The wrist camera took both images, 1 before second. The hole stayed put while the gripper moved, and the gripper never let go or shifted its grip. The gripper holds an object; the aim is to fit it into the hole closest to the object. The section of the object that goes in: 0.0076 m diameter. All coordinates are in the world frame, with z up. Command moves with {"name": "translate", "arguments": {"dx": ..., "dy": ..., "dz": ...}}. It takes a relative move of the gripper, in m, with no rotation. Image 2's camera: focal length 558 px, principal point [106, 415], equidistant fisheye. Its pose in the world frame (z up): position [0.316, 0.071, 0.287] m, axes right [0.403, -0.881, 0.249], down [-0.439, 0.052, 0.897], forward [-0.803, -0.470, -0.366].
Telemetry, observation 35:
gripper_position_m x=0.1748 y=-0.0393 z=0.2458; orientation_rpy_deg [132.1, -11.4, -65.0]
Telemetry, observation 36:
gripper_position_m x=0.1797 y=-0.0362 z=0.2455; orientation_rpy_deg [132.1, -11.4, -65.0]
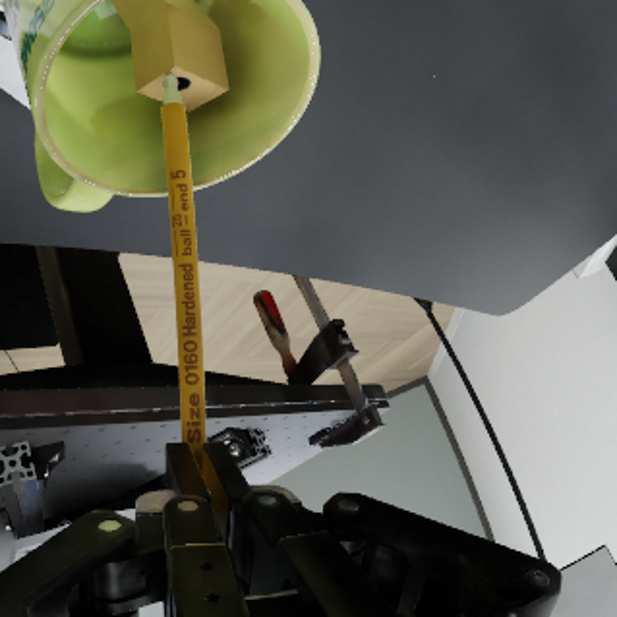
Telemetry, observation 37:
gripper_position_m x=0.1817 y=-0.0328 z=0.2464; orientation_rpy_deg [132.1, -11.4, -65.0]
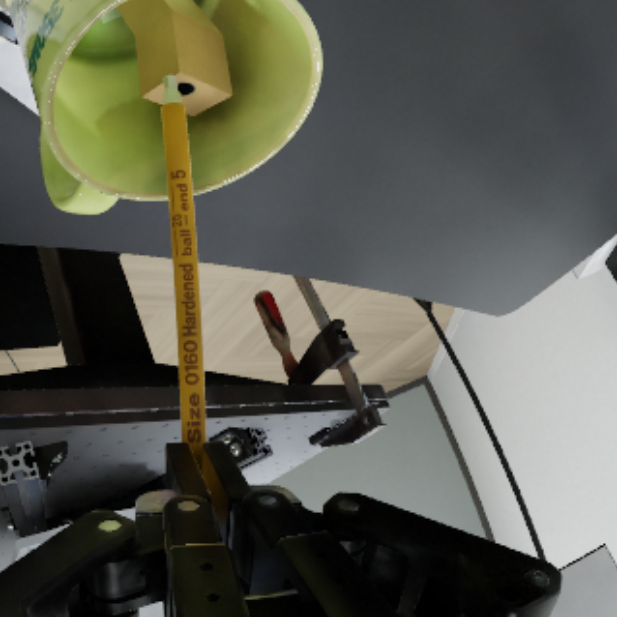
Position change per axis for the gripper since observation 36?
x=0.0020 y=0.0034 z=0.0009
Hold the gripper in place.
{"name": "translate", "arguments": {"dx": 0.0000, "dy": 0.0000, "dz": 0.0000}}
